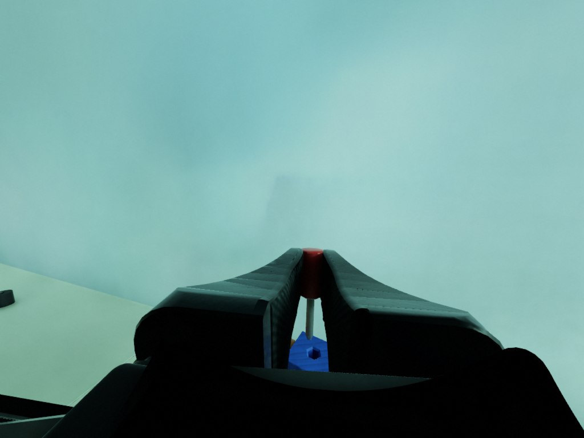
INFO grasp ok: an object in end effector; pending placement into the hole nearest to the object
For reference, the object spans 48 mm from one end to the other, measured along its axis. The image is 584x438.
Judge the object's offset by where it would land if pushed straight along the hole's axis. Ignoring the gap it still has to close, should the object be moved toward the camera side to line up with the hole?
Yes

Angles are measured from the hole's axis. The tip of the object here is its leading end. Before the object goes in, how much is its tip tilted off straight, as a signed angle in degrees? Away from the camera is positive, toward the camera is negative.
-9°

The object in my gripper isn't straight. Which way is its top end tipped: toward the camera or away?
Away from the camera.

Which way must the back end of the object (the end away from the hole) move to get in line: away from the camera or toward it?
Toward it

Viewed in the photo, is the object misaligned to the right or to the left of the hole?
Left
